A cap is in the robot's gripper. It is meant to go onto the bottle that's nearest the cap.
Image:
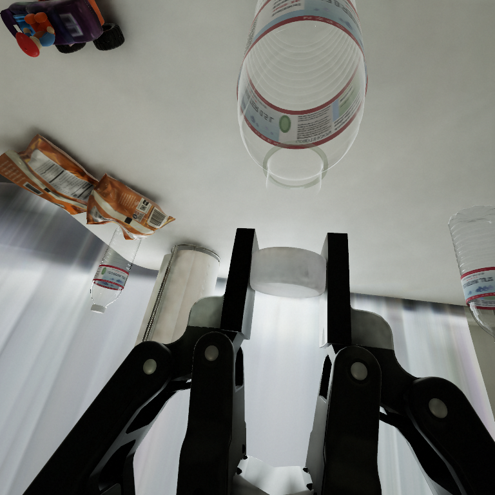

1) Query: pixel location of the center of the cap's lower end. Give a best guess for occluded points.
[287, 260]
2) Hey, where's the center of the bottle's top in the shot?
[292, 186]
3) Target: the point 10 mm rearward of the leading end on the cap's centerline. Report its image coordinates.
[285, 286]
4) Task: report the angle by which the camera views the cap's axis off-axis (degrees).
71
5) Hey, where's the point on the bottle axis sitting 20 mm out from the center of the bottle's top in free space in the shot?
[289, 227]
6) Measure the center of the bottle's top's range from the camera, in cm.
10.9 cm
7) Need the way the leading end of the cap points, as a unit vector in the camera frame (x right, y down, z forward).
[0.13, -0.92, 0.36]
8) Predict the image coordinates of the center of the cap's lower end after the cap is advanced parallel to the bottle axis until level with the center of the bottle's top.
[293, 195]
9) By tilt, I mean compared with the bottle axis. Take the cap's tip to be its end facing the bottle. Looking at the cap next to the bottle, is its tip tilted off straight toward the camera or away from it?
Its tip is tilted off toward the camera.
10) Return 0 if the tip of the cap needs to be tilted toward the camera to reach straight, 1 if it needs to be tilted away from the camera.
1
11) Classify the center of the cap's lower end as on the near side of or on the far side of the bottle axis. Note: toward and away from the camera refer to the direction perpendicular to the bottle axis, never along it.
Far side
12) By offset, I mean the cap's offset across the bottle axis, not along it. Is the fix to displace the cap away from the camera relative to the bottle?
No
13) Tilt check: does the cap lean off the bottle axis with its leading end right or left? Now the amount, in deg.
1° left
